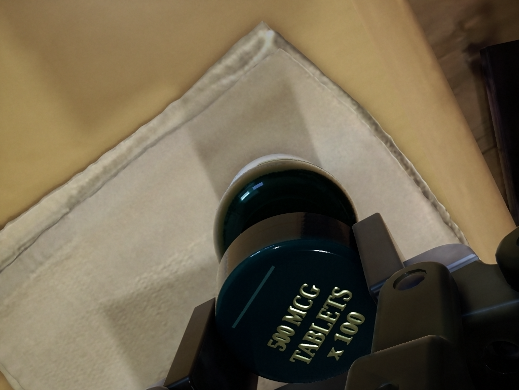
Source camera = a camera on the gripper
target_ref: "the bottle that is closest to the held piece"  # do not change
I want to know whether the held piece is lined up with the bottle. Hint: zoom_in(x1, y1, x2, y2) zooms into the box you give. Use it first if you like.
zoom_in(180, 80, 490, 390)
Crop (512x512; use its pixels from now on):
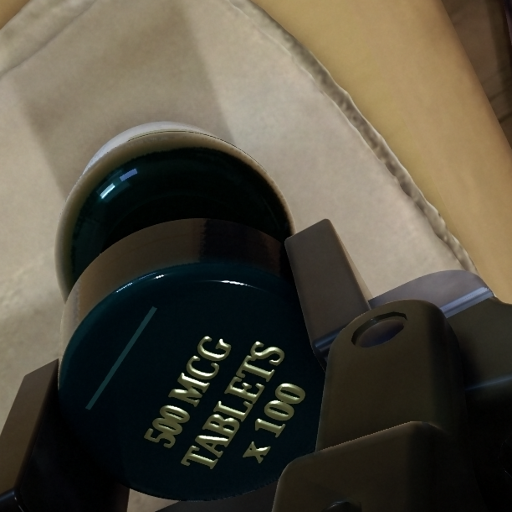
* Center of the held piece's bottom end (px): [193, 336]
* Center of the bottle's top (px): [182, 281]
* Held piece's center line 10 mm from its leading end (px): [199, 376]
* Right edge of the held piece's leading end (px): [324, 333]
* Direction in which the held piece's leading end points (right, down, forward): [-0.03, -0.41, 0.91]
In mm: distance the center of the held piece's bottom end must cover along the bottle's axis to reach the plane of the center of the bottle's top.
Unclear when looking along the axis: about 18 to 35 mm. A side view would help.
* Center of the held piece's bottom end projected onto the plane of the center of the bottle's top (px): [185, 301]
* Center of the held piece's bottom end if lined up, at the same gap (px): [190, 312]
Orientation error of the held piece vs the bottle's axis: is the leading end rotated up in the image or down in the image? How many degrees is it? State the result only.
19° up
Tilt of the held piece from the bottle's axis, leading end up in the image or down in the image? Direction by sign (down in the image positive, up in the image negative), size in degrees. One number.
-19
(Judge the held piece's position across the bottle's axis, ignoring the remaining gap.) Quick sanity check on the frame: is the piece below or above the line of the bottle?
Below
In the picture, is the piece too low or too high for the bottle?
It's too low in the picture.
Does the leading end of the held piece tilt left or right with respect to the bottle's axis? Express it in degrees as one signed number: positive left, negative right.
2
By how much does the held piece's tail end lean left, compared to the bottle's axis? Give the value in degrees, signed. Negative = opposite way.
-2
